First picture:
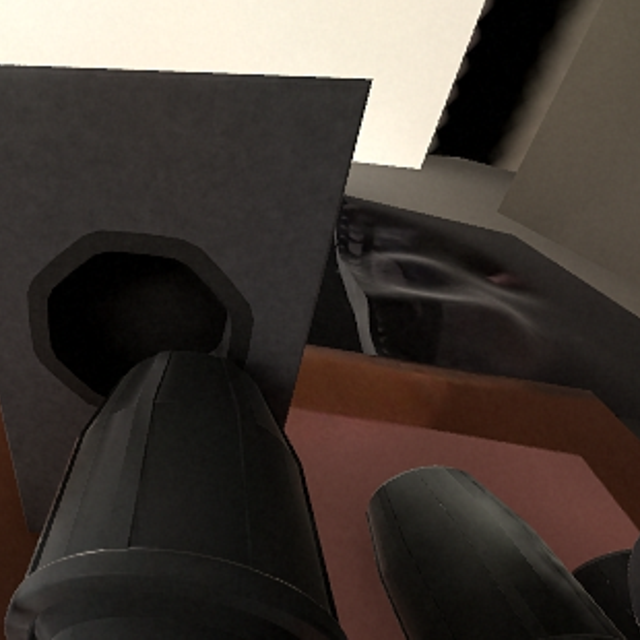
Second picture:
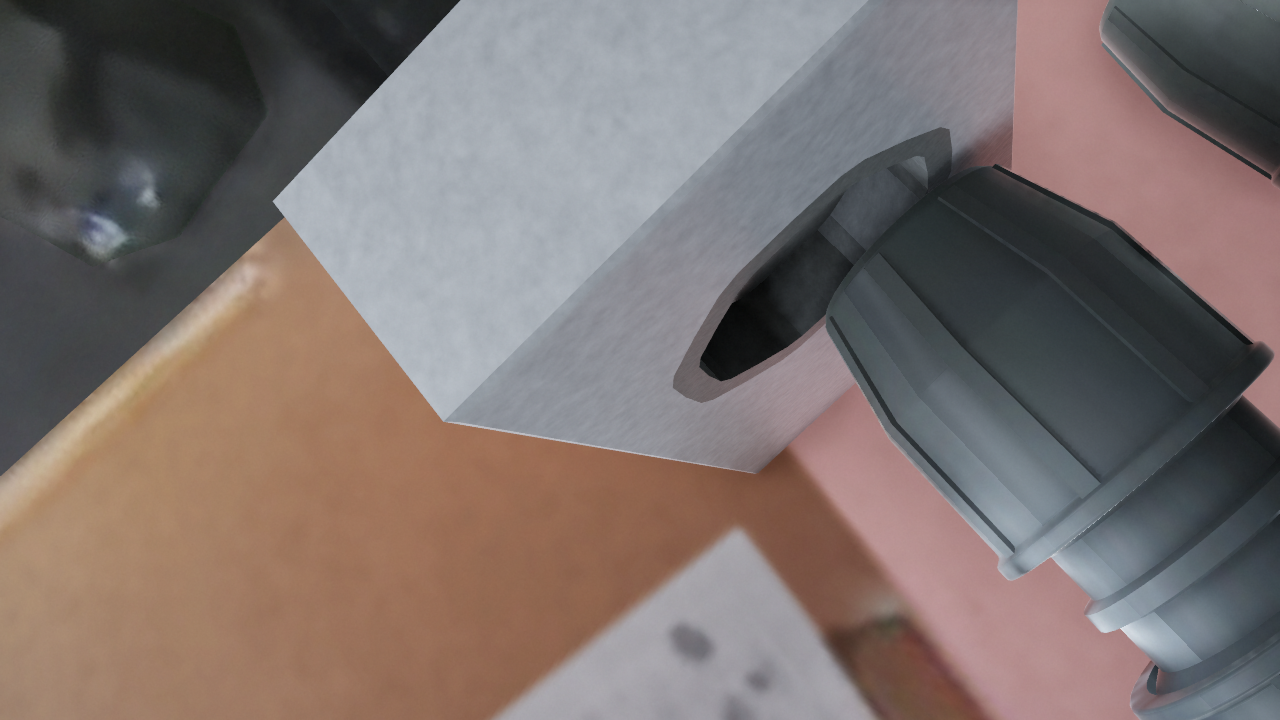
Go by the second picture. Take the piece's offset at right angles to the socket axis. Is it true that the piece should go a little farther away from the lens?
No

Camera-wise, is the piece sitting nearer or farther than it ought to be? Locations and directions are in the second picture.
farther

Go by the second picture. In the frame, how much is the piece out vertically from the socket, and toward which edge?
12 mm, toward the top edge

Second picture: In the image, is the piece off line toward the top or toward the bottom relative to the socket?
Toward the top

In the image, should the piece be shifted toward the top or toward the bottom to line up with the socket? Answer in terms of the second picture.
Toward the bottom
